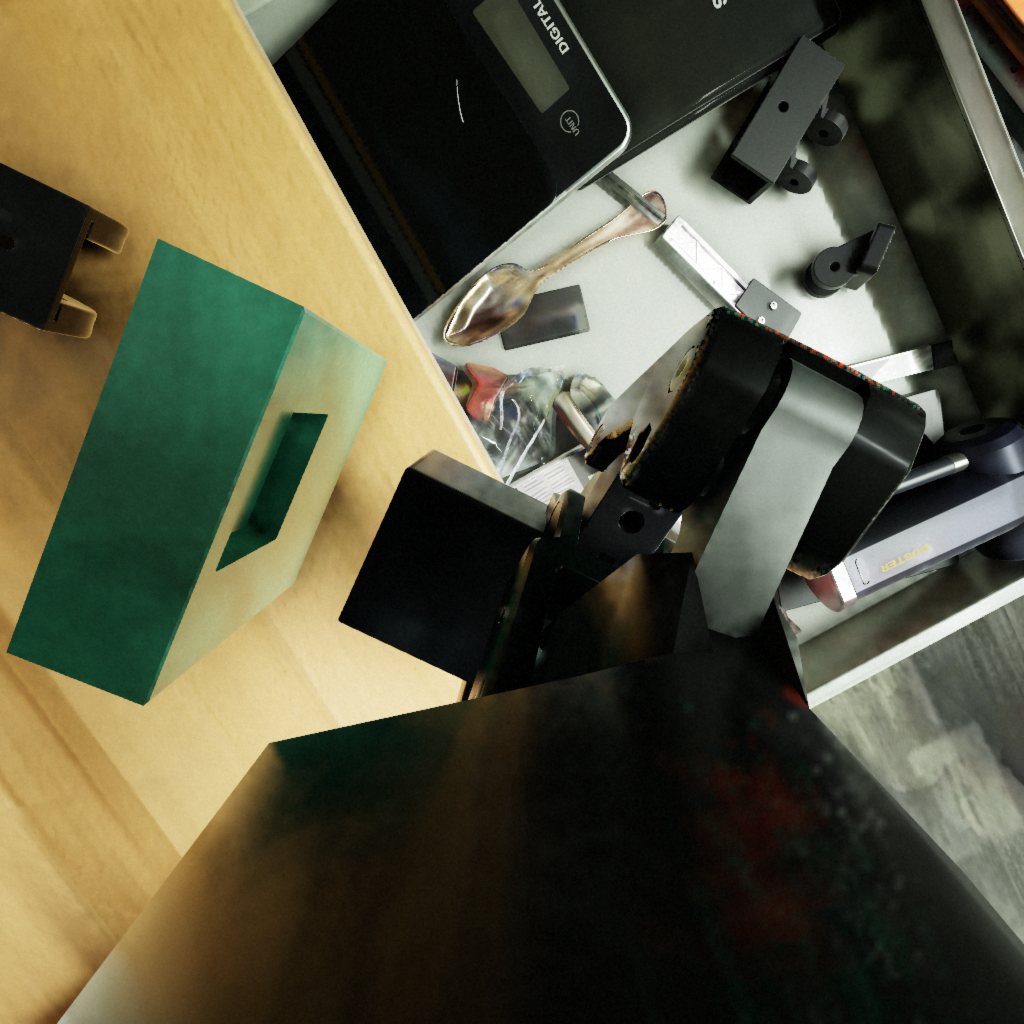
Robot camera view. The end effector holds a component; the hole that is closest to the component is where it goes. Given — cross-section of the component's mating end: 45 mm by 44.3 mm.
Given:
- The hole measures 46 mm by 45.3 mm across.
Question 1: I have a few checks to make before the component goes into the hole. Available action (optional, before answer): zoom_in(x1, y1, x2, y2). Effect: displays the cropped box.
zoom_in(110, 320, 570, 780)
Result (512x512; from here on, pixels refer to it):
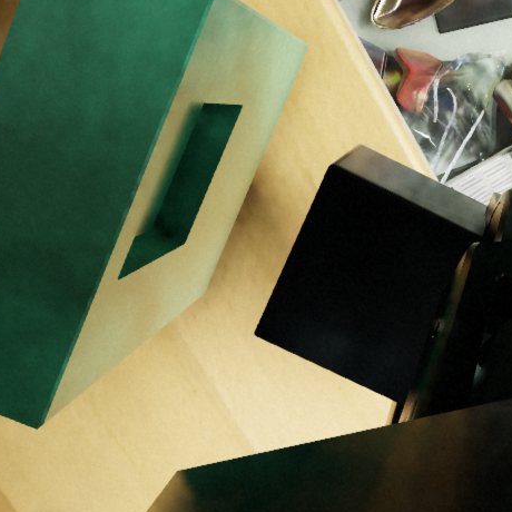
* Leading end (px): (309,228)
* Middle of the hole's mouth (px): (187,182)
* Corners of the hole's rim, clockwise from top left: (189,101), (243,105), (185,243), (116,281)
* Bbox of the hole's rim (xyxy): [116, 101, 243, 281]
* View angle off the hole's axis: 75 degrees
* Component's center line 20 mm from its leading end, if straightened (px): (381,260)
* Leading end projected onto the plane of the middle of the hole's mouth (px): (180,172)
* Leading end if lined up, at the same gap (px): (309,236)
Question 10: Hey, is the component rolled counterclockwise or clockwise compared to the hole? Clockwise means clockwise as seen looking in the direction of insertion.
Counterclockwise
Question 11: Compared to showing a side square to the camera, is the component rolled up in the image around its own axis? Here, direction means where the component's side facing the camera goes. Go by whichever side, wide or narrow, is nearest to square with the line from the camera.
No
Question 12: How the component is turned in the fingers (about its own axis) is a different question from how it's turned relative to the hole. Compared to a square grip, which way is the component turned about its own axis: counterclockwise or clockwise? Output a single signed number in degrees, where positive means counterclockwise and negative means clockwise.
-1
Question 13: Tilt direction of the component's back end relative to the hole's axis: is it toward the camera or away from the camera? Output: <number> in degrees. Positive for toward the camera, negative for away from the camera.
0
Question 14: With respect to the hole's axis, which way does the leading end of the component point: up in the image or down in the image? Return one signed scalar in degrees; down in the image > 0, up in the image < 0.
-1
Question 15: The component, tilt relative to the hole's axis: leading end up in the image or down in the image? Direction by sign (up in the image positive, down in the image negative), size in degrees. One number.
1
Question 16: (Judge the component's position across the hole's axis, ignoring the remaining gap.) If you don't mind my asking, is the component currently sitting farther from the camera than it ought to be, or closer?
closer
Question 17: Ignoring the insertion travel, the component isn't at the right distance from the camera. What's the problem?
It's too close to the camera.
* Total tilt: 1 degree
